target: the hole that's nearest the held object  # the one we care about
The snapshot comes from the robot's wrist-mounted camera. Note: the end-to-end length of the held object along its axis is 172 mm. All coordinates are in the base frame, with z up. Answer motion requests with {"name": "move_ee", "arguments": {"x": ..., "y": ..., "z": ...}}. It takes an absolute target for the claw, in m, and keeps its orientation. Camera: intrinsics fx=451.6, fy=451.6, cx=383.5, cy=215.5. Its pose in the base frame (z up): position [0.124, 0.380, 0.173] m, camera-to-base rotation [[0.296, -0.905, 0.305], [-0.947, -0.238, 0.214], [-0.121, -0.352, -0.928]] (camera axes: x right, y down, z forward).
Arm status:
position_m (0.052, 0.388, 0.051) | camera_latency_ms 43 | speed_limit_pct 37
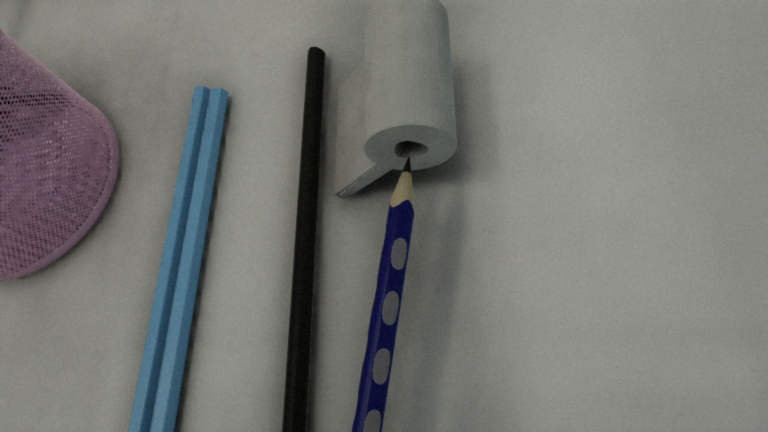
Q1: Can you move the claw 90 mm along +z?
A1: {"name": "move_ee", "arguments": {"x": 0.052, "y": 0.388, "z": 0.141}}
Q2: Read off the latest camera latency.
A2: 43 ms
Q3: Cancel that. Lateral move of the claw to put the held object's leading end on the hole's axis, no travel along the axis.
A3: {"name": "move_ee", "arguments": {"x": 0.052, "y": 0.388, "z": 0.051}}
